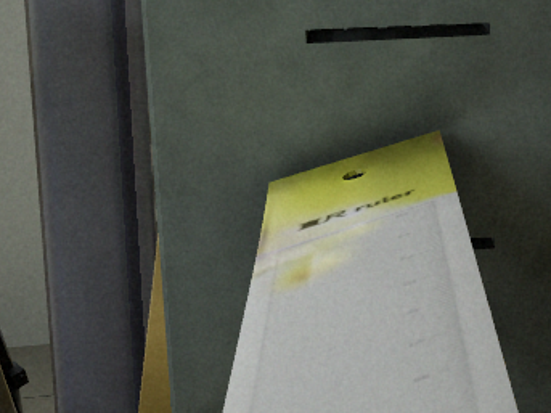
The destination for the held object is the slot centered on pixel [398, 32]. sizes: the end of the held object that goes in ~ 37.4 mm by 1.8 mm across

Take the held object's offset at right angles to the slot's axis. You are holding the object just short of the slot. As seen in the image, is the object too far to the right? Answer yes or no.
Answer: No
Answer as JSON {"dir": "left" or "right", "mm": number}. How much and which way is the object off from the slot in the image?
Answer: {"dir": "left", "mm": 9}
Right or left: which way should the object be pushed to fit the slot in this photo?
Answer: It should be pushed to the right.
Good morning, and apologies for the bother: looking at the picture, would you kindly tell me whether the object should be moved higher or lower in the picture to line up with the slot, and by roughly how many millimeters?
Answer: Higher, by 26 mm
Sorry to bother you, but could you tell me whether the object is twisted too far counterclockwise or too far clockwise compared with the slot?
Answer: Counterclockwise
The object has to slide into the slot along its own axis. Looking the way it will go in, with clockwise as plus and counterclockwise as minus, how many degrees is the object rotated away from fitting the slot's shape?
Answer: -15°
